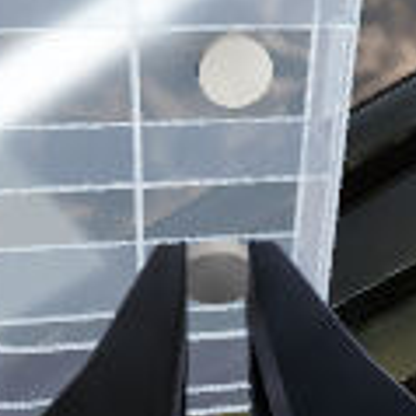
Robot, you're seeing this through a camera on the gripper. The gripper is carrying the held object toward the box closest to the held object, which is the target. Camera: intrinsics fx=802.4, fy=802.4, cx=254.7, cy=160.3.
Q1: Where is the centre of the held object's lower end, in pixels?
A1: [216, 260]
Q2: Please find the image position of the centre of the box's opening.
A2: [238, 246]
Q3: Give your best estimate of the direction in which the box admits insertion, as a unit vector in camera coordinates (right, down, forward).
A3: [-0.16, -0.50, 0.85]
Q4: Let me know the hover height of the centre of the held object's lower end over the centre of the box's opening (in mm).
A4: 6.2
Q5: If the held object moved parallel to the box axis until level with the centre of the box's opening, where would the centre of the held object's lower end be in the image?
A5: [211, 236]
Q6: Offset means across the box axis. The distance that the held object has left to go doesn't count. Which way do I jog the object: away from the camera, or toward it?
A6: away
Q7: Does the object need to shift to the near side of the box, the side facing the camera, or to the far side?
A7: far
